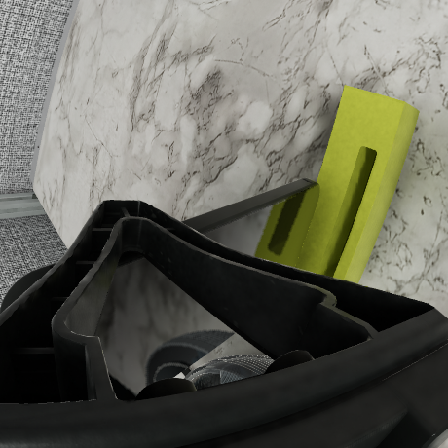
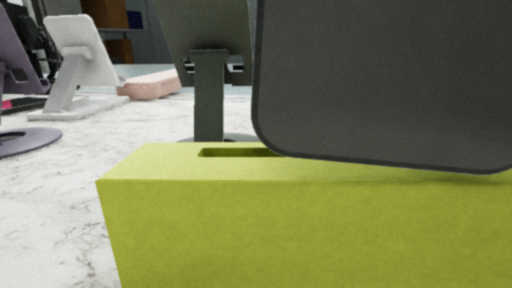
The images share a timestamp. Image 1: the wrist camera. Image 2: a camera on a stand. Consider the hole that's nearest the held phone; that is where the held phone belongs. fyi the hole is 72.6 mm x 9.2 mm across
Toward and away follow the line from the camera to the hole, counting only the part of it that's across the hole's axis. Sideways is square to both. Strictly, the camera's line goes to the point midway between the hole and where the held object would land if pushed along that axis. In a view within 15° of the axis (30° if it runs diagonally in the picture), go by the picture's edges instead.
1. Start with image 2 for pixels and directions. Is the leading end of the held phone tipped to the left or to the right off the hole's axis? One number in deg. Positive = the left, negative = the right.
4.3

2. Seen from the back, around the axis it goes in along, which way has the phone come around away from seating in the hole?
Clockwise

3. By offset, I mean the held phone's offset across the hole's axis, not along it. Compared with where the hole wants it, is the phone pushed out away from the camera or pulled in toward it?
Pulled in

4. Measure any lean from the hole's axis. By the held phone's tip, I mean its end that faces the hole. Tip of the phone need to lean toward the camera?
No

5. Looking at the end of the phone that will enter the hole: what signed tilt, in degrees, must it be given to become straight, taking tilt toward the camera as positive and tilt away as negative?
-3.9°
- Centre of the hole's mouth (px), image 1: [346, 218]
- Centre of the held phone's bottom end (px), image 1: [298, 238]
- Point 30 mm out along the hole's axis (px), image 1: [320, 229]
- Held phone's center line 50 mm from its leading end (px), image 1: [242, 273]
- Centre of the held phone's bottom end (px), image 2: [377, 162]
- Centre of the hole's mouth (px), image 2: [301, 152]
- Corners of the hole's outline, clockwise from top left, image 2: [202, 147], [404, 147], [416, 157], [195, 157]
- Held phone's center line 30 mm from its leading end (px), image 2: [401, 47]
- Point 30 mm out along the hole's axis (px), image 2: [303, 62]
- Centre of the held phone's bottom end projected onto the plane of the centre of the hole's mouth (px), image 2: [375, 177]
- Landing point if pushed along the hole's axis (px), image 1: [302, 236]
